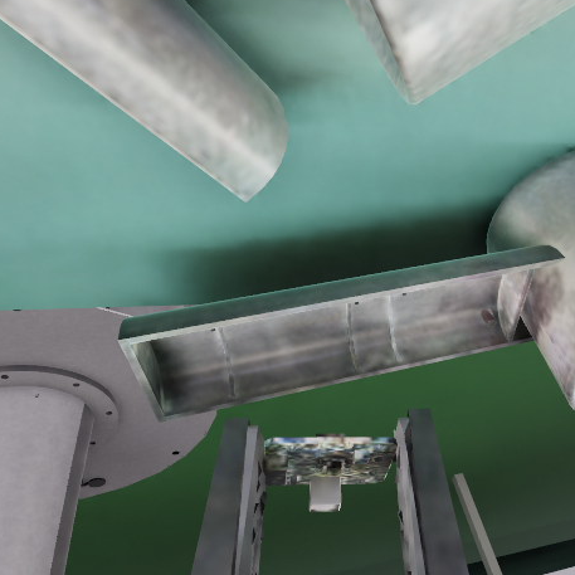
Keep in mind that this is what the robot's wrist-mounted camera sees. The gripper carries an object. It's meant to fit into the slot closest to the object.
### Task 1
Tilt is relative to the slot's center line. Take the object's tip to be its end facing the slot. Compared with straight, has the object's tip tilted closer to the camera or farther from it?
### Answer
Closer to the camera.
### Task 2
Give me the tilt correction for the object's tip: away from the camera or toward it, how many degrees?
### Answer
Away from the camera, 2.4°
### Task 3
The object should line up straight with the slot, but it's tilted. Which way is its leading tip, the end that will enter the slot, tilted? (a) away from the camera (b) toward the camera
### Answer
b
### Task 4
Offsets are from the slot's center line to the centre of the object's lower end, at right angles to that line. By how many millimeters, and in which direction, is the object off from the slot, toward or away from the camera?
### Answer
6.0 mm away from the camera
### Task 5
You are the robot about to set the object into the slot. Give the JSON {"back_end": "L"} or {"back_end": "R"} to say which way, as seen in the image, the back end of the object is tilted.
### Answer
{"back_end": "L"}
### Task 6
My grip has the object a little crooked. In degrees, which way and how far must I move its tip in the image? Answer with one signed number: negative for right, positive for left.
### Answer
11.2°
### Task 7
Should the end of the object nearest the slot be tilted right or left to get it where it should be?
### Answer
left
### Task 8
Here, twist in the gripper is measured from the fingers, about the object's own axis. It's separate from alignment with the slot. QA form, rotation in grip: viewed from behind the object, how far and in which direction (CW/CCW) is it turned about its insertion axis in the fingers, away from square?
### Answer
7.4° CW
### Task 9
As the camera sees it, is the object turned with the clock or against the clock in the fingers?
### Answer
with
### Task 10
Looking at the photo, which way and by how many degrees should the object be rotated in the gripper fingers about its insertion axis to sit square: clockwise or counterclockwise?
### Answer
counterclockwise, 7.4°
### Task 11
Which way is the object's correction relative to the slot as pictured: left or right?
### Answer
Right
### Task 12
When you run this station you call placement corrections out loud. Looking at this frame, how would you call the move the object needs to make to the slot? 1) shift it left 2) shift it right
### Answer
2
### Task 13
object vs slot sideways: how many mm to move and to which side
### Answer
8.9 mm, right
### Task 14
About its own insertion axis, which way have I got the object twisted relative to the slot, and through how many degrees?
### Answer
Clockwise, through 6.9 degrees.
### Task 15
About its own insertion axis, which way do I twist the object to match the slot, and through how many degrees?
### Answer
Counterclockwise, through 6.9 degrees.
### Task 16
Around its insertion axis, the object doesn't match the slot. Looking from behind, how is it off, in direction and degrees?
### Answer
Clockwise by 6.9°
